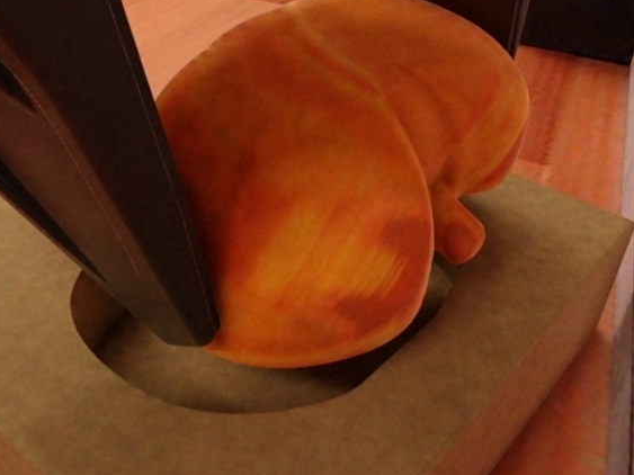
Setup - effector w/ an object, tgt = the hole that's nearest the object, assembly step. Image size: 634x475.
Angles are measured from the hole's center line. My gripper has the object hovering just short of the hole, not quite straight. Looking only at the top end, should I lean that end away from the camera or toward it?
Away from the camera.

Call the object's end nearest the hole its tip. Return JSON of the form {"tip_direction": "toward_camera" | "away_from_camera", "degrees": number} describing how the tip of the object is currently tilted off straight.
{"tip_direction": "away_from_camera", "degrees": 13}

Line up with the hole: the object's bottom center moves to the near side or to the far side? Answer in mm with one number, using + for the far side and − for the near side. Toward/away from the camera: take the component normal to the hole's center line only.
-3

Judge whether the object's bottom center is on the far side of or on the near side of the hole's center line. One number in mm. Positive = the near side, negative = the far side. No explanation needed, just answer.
-3
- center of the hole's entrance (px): (291, 247)
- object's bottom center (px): (333, 188)
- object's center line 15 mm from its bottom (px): (329, 106)
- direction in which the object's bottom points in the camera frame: [0.02, 0.69, 0.72]
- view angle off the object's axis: 46°
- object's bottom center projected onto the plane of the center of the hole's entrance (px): (329, 236)
